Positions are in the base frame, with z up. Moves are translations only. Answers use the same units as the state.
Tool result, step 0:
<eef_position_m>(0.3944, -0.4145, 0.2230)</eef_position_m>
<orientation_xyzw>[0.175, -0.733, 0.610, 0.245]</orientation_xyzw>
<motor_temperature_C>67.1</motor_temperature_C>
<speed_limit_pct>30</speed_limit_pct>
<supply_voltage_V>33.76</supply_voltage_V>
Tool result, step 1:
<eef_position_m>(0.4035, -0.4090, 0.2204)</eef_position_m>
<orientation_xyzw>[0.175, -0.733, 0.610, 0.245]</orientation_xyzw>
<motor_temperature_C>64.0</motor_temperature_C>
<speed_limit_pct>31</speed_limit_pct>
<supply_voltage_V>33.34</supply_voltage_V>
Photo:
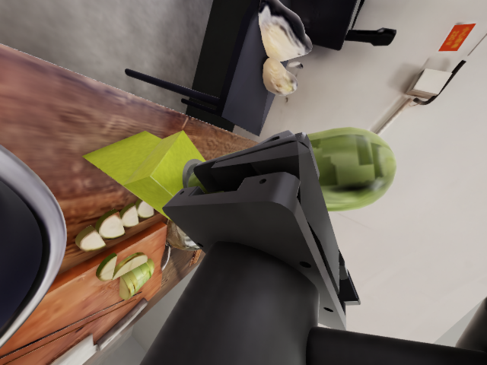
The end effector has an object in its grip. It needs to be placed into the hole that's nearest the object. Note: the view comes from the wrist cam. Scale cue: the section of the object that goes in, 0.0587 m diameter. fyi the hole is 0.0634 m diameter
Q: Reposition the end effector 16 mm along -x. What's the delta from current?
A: (-0.0160, 0.0000, 0.0000)
